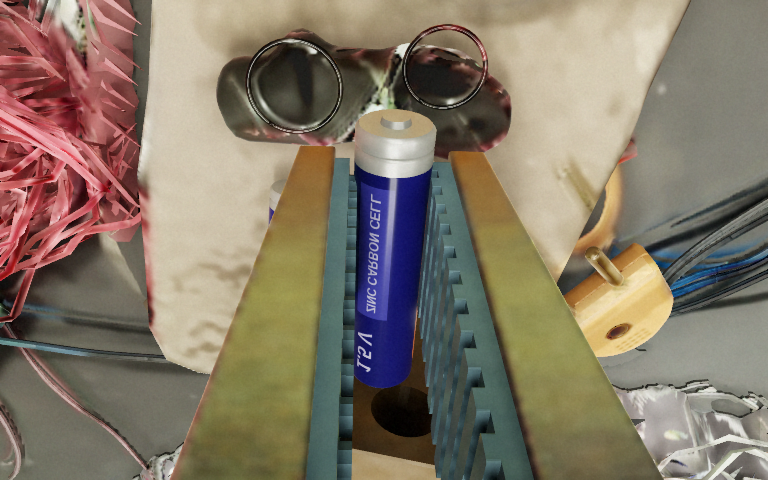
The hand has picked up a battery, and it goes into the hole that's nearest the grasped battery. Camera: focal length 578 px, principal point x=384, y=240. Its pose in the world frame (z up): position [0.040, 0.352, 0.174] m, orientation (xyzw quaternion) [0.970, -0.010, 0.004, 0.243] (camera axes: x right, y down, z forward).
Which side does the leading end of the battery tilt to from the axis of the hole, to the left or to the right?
Right

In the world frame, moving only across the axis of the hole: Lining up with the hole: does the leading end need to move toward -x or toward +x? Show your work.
Move to the right ≈ 5.7 mm, along [0.97, -0.16, 0.16]
Move away from the viewer ≈ 2.9 mm, along [0.16, -0.03, -0.99]
x: 5.7 × 0.97 + 2.9 × 0.16 = 6.0 mm
Answer: +x

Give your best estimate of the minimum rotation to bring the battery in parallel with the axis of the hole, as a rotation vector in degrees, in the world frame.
[-6, 1, -6]

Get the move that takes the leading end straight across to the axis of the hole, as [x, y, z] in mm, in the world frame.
[6.0, -1.0, -1.9]

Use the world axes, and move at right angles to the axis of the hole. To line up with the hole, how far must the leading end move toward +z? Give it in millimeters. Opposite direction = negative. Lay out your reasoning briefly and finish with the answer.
Move to the right ≈ 5.7 mm, along [0.97, -0.16, 0.16]
Move away from the viewer ≈ 2.9 mm, along [0.16, -0.03, -0.99]
z: 5.7 × 0.16 + 2.9 × -0.99 = -2.0 mm
Answer: -2.0

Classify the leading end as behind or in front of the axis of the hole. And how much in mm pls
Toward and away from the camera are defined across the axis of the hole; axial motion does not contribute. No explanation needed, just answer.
2.9 mm in front

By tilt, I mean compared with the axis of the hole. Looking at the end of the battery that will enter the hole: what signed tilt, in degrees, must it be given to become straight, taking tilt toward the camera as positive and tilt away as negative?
7°

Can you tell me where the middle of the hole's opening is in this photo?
x=405, y=410

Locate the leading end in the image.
x=380, y=366

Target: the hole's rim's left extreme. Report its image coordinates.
x=371, y=402

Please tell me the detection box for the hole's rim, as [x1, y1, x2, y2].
[370, 385, 439, 437]

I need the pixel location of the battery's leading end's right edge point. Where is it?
x=411, y=371

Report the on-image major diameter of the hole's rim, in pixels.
70

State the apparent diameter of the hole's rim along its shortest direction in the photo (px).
50

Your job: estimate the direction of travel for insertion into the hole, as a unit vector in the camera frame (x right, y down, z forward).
[-0.14, 0.87, 0.47]

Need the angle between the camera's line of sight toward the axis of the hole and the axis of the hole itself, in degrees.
47

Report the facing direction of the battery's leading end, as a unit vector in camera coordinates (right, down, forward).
[-0.05, 0.83, 0.56]

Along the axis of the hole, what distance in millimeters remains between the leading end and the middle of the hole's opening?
11.0 mm

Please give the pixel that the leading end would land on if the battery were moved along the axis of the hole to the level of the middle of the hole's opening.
x=372, y=414

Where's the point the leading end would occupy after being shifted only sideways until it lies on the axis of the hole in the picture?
x=415, y=362

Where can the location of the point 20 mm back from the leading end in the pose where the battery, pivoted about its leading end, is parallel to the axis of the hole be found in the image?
x=399, y=264
